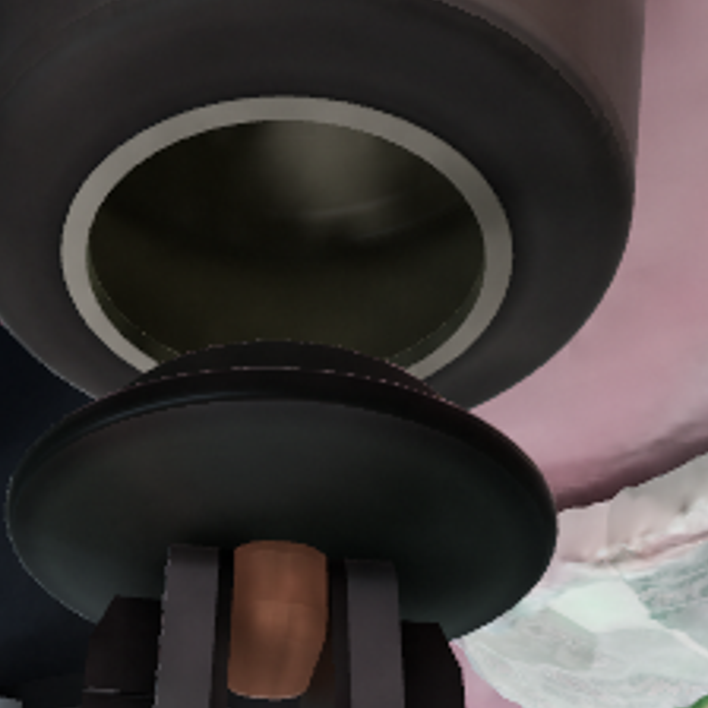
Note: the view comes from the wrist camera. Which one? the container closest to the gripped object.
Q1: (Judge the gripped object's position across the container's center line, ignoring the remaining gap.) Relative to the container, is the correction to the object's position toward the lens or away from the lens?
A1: Away from the lens
